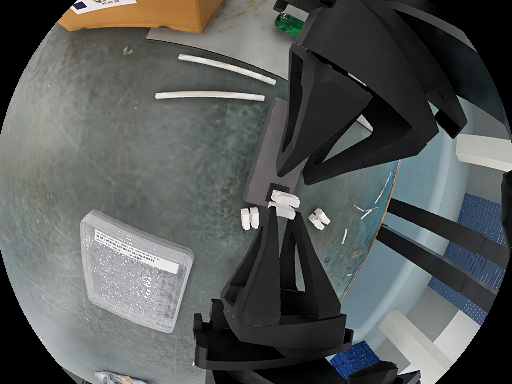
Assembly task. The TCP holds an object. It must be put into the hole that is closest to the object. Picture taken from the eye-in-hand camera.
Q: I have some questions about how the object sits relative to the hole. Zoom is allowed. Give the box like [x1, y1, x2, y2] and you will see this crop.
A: [230, 160, 330, 260]
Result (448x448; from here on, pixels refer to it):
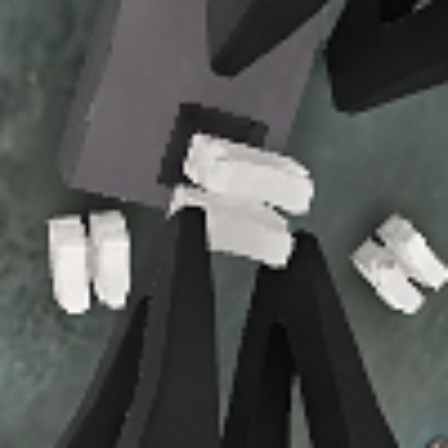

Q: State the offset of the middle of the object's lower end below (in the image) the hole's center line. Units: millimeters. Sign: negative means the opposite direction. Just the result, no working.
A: -1

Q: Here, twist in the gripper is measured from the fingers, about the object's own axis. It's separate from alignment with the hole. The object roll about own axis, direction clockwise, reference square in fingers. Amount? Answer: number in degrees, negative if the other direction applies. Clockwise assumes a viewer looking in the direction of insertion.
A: 0

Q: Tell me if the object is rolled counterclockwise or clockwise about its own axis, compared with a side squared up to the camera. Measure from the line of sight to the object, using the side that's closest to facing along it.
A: counterclockwise

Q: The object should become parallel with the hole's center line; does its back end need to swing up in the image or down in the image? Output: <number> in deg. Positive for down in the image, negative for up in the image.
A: -1
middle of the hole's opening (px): (213, 153)
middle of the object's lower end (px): (228, 189)
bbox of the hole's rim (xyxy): [155, 99, 270, 204]
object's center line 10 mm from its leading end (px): (247, 208)
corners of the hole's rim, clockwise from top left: (181, 99), (270, 124), (243, 204), (155, 183)
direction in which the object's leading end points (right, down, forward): [-0.19, -0.25, 0.95]
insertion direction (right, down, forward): [-0.20, -0.23, 0.95]
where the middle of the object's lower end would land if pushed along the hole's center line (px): (183, 151)
